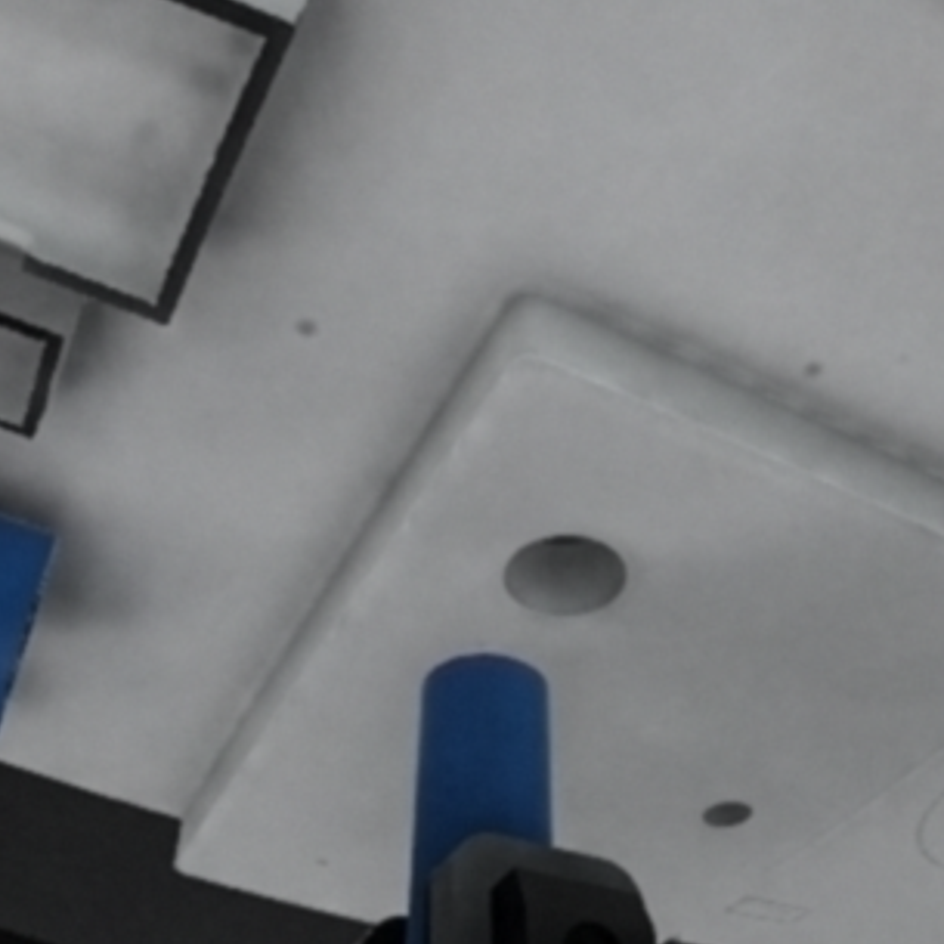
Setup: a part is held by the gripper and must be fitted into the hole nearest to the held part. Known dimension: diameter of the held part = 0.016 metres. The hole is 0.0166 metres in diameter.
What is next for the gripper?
Shift the part 10.4 mm to the right and 2.6 mm further from the camera. Then guide it straight in.
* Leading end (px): (485, 690)
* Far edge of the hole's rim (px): (563, 617)
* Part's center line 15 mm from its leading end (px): (483, 792)
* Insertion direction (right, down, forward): [0.02, -0.69, 0.72]
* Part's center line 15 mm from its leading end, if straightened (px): (482, 793)
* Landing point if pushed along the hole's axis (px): (488, 566)
